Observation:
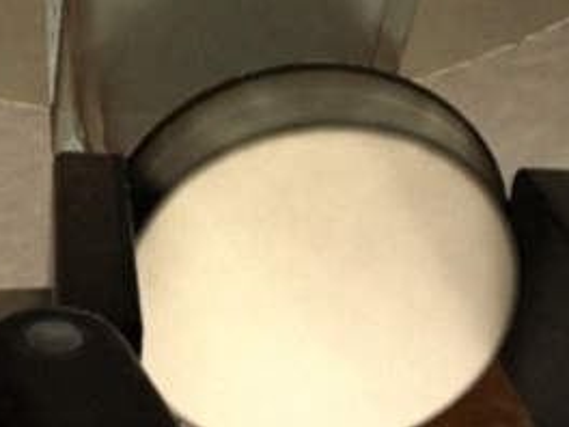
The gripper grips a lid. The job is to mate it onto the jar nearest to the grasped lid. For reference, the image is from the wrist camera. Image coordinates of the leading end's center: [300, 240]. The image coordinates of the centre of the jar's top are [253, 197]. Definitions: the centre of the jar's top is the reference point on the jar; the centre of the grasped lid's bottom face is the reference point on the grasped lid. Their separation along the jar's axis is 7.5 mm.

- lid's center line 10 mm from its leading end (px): [316, 293]
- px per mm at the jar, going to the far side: 6.2
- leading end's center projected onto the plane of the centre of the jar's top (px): [291, 190]
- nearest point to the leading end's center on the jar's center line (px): [261, 246]
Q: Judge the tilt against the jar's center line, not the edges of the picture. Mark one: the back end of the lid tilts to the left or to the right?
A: right
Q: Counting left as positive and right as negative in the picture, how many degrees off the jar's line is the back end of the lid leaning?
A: -3°
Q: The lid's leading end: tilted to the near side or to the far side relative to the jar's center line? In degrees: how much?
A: far side, 14°
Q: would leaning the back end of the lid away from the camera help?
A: yes
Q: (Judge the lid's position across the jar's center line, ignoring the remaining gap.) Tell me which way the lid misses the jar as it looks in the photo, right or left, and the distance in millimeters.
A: Right, 4.3 millimeters
